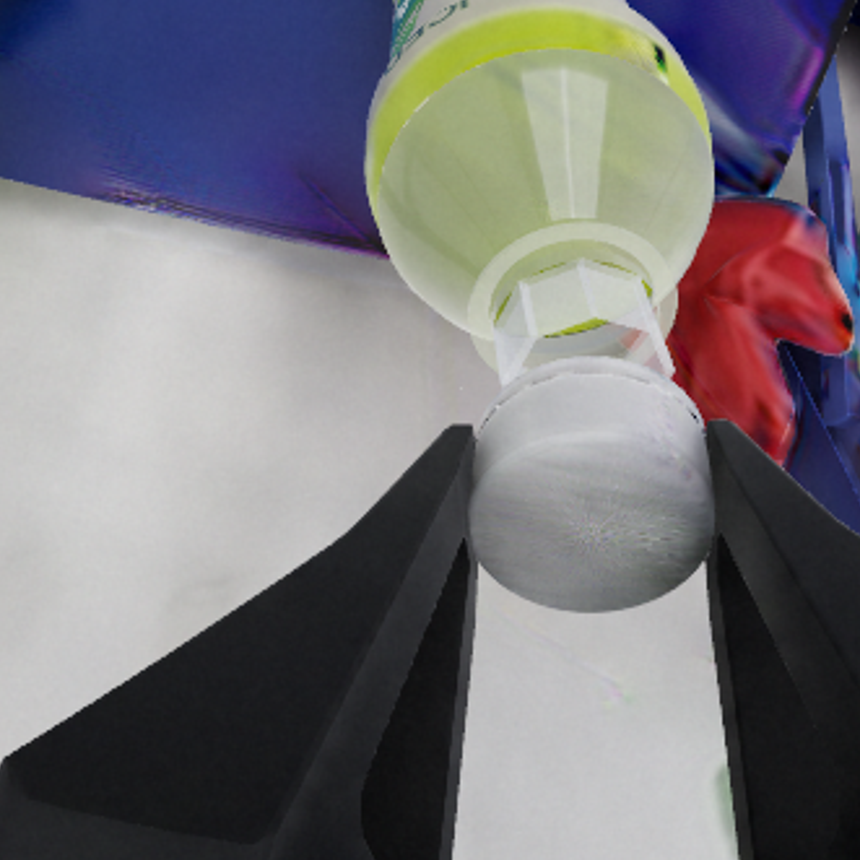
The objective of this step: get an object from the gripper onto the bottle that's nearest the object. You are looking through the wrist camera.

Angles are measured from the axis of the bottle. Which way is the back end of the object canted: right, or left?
It's canted left.
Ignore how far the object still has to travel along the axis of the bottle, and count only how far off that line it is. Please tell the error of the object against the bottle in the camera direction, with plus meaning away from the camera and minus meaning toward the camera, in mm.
+3.0 mm
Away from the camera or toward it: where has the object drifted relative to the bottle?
Away from it
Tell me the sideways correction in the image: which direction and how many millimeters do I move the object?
Right, 2.3 mm
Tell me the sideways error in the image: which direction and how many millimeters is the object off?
Left, 2.3 mm
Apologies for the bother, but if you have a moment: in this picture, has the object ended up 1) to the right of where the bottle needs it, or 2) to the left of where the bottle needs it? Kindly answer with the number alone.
2
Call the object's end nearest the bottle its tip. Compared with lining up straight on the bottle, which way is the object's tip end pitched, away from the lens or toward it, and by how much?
Away from the lens, 11°
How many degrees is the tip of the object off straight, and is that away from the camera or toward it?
11°, away from the camera
